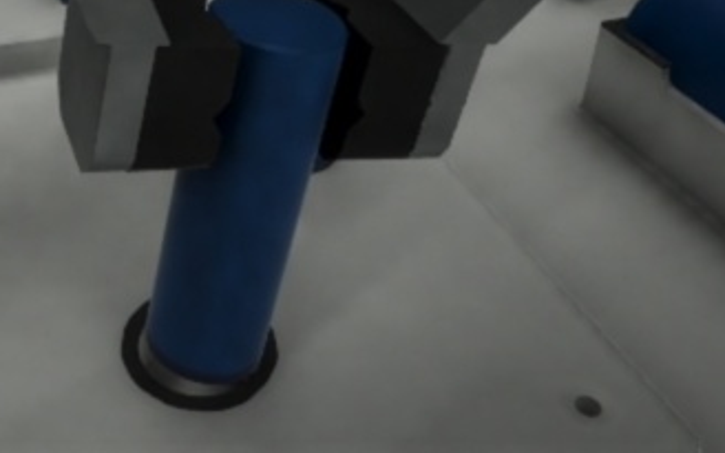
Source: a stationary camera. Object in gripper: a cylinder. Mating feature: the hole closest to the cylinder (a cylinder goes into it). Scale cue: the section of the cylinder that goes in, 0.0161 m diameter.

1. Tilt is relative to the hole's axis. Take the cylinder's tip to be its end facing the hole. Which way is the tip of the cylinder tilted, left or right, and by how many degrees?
Left, 8.6 degrees
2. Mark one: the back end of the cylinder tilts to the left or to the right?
right
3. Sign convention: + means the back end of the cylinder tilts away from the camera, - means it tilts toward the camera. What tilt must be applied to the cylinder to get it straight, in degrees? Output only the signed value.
-3.1
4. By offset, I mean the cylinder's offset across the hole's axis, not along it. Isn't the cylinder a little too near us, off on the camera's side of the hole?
Yes
